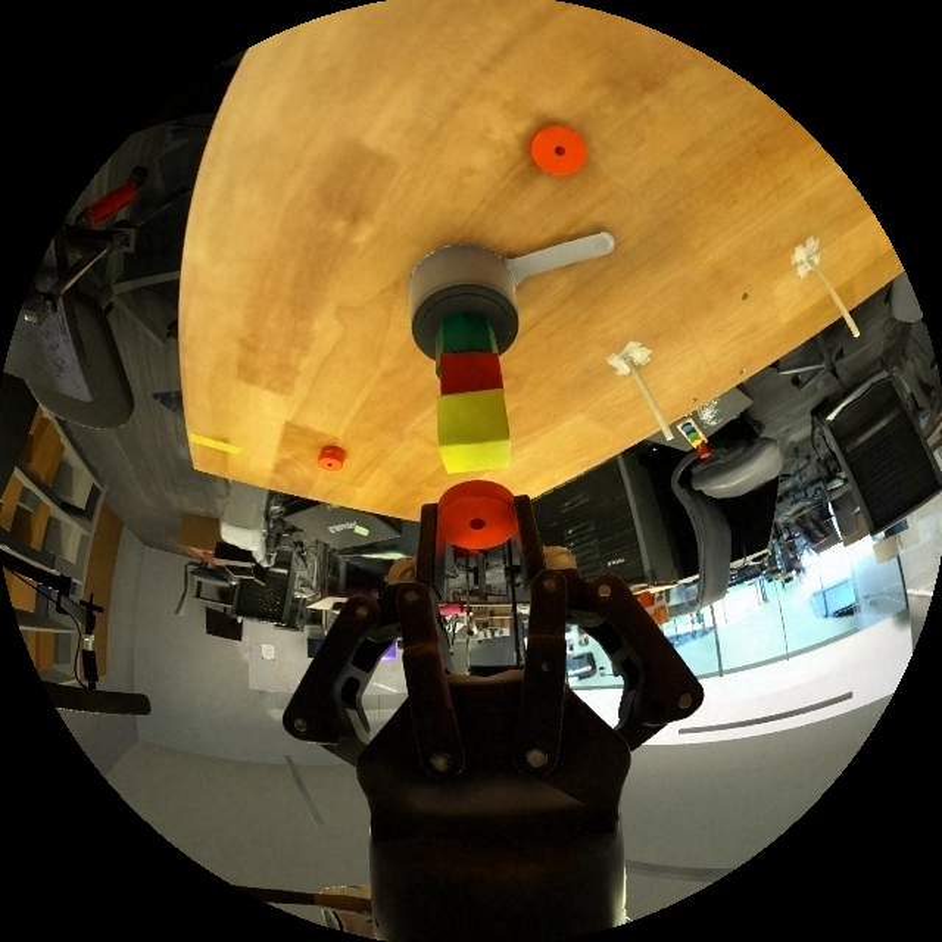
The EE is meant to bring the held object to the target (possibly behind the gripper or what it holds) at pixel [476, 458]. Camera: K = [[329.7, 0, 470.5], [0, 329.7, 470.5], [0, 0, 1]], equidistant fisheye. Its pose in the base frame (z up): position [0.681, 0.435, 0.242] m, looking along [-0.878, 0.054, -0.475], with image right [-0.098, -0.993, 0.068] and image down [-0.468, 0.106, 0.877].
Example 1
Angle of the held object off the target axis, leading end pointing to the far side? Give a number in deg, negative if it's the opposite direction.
21.1
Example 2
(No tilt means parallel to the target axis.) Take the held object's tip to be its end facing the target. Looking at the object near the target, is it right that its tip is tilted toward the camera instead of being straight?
No
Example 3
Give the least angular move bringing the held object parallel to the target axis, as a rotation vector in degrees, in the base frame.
[0, -21, 0]
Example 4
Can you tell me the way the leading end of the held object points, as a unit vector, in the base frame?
[-0.36, 0.00, -0.93]
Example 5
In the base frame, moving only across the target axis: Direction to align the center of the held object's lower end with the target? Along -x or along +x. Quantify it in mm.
-x, 2.3 mm
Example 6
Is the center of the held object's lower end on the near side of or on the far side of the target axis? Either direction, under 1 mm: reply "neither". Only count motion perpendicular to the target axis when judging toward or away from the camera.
near side
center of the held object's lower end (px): (477, 508)
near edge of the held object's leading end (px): (474, 478)
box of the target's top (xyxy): [437, 439, 510, 475]
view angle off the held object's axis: 47.0°
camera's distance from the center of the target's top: 16.4 cm
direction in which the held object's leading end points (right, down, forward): [-0.03, -0.65, 0.76]
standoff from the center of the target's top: 27.3 mm
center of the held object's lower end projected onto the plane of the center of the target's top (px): (472, 456)
